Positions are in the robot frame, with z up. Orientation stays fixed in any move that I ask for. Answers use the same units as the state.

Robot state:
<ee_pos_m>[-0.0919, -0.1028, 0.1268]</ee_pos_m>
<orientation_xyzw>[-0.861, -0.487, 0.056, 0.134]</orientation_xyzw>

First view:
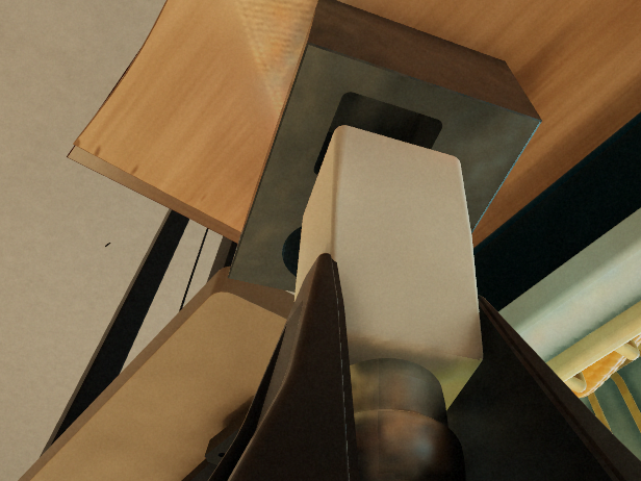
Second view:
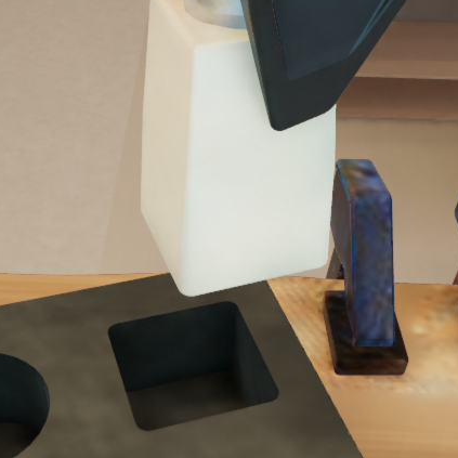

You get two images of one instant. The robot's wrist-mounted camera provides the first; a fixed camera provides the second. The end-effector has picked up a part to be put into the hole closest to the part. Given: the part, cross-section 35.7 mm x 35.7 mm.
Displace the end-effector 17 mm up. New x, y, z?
[-0.0919, -0.1028, 0.1438]
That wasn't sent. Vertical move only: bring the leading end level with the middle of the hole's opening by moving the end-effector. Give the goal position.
[-0.0919, -0.1028, 0.0902]
